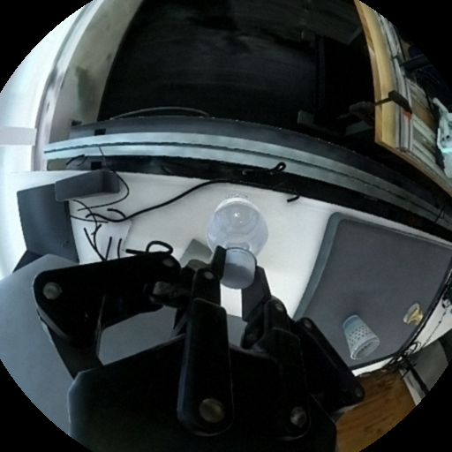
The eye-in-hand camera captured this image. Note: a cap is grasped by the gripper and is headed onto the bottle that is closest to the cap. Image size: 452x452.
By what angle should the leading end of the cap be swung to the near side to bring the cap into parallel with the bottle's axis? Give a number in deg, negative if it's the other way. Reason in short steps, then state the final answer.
If it were straight, the cap would be seen about 27° from end-on
It's seen about 43° from end-on
Its rear end leans 43 - 27 = 16° to the far side, so its leading end points to the near side
Answer: -16

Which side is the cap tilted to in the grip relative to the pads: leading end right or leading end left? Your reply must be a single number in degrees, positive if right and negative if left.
0

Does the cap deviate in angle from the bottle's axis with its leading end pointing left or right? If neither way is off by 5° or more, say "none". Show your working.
Leading end at (237, 260)
10 mm back along its center line: (235, 270)
If it were straight, that would be at (237, 267)
The difference has a component of 2.4 px left
At about 1.5 px/mm, that's 2.4 / 1.5 = 1.6 mm
Its rear end leans asin(1.6 / 10) = 9° that way, so its leading end points right
Answer: Right
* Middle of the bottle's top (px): (237, 246)
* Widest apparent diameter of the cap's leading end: 38 px
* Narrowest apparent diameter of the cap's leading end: 28 px
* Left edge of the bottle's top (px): (223, 246)
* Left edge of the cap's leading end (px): (219, 258)
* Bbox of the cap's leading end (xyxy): [219, 245, 257, 274]
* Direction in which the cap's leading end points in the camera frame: [0.20, -0.52, 0.83]
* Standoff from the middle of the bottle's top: 31.6 mm
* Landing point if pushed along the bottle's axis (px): (237, 244)
